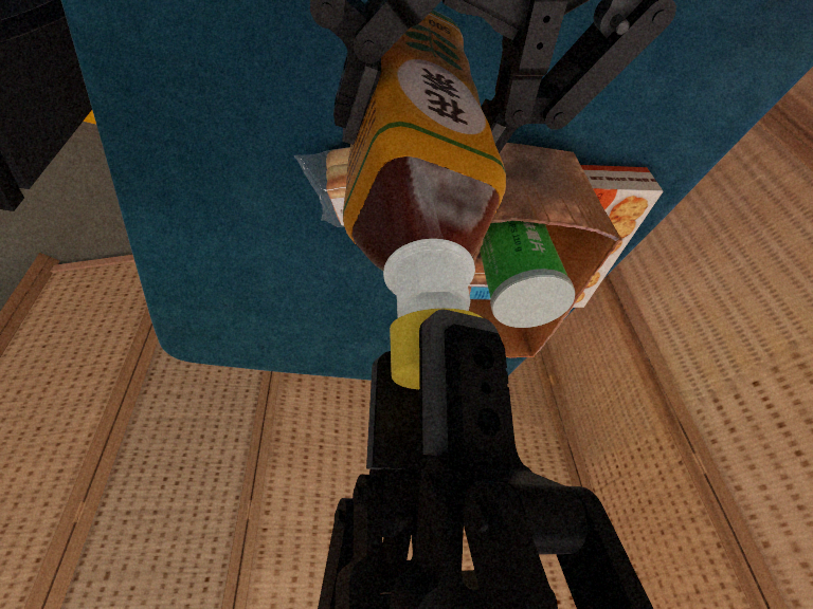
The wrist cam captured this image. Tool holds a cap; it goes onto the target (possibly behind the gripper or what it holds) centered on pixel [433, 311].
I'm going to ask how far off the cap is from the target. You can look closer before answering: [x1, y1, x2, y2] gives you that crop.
[370, 250, 500, 380]
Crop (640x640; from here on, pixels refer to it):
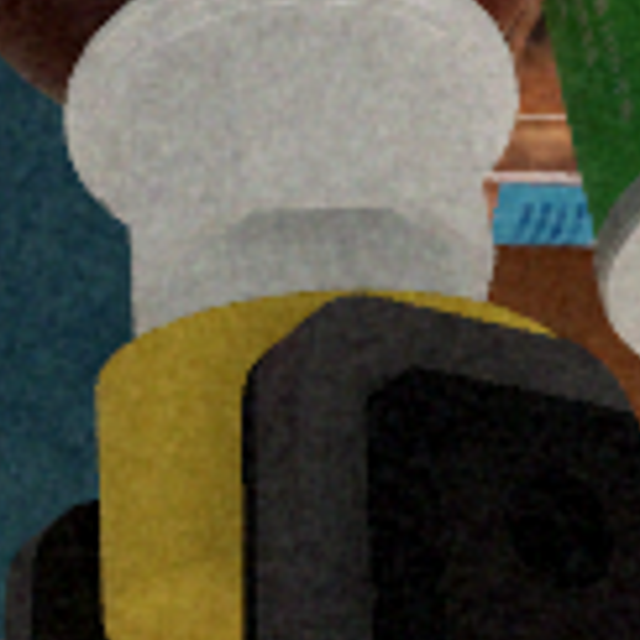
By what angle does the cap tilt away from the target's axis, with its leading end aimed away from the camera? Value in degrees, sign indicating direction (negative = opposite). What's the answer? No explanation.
-13
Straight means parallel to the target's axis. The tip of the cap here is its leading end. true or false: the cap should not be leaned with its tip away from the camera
false
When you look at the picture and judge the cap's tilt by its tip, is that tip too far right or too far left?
The tip is too far right.
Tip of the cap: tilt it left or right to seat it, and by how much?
Left by 3°
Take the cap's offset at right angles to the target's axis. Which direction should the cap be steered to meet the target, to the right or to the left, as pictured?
It should be steered to the left.
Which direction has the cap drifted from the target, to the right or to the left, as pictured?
It has drifted to the right.
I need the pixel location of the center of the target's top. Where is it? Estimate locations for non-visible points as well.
(312, 307)
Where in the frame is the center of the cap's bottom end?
(331, 382)
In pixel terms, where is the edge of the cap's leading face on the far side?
(342, 459)
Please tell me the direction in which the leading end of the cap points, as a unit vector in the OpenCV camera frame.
[-0.03, -0.91, 0.42]
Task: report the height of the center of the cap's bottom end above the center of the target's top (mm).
6
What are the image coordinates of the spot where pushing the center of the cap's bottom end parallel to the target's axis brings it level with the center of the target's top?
(322, 306)
